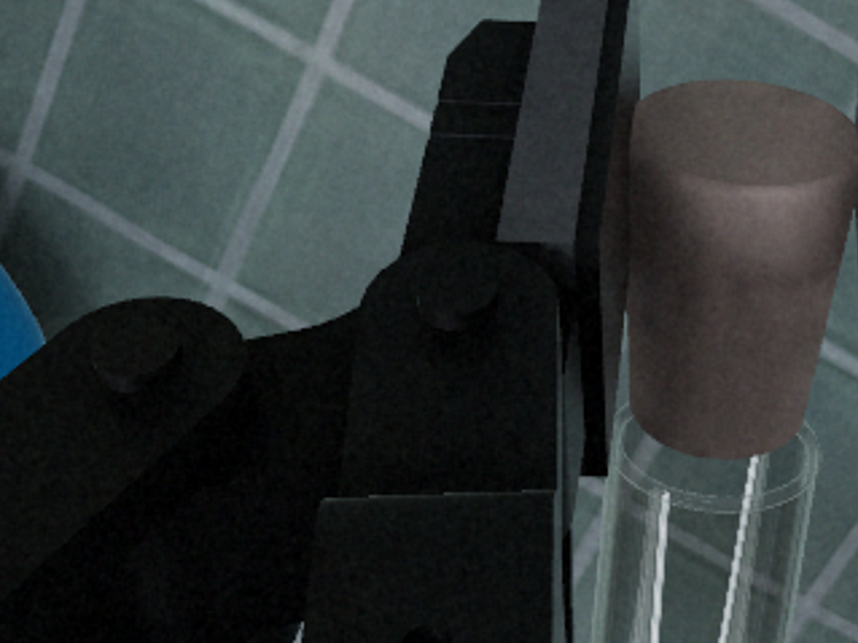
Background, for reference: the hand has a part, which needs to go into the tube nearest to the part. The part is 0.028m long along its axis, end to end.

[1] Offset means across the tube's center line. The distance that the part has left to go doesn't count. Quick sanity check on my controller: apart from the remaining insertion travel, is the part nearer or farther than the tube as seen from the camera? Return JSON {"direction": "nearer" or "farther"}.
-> {"direction": "nearer"}
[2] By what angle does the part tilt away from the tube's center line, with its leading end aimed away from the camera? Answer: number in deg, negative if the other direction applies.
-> 3
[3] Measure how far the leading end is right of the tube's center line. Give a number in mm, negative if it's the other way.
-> -0.2
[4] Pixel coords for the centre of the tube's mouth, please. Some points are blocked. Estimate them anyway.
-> [714, 440]
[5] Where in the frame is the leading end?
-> [716, 410]
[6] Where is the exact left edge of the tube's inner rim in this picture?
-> [621, 428]
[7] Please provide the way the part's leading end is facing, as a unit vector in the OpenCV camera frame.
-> [-0.11, 0.82, 0.57]
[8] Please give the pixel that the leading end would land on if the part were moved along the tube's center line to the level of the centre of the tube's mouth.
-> [711, 450]
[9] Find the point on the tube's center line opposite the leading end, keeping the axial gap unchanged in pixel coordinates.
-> [719, 400]
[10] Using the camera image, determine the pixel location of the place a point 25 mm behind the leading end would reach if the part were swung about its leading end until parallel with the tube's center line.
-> [748, 152]
